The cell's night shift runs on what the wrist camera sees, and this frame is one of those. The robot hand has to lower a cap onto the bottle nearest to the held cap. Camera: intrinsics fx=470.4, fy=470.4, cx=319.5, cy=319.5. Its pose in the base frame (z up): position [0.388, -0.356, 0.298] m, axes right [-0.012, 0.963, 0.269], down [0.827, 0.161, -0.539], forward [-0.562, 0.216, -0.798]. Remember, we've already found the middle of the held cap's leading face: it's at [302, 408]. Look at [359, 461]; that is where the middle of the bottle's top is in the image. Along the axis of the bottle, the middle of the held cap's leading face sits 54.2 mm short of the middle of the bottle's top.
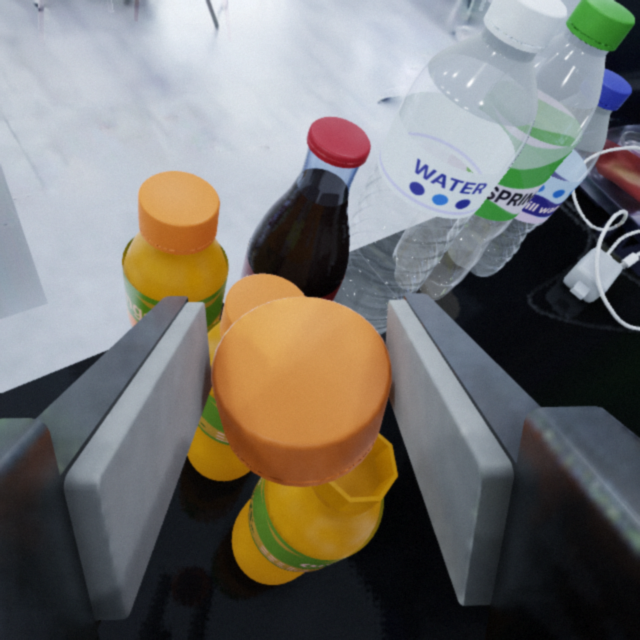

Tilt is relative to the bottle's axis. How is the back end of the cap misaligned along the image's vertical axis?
Tilted up

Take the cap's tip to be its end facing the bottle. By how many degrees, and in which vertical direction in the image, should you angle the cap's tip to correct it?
4° up

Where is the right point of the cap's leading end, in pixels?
[381, 408]

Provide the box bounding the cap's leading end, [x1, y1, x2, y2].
[222, 343, 380, 487]

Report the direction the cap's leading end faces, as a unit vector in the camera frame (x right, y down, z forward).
[-0.03, 0.61, 0.79]

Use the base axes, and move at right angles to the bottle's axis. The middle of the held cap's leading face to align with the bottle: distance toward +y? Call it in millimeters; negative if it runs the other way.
+32

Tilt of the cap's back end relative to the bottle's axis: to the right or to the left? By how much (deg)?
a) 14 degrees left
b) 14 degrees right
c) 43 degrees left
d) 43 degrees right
a

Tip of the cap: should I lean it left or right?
Left.

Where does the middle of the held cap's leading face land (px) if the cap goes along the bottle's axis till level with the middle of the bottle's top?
[258, 479]

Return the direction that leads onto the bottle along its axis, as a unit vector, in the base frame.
[0.00, 0.00, -1.00]

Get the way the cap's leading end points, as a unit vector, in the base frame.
[0.06, 0.24, -0.97]

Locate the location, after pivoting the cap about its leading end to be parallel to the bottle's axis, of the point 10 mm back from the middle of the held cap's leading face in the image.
[315, 387]

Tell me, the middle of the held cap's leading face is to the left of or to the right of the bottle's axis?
left

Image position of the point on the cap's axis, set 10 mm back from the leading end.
[302, 383]

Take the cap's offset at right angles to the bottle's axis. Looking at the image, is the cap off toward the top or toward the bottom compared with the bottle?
It's off toward the bottom of the image.
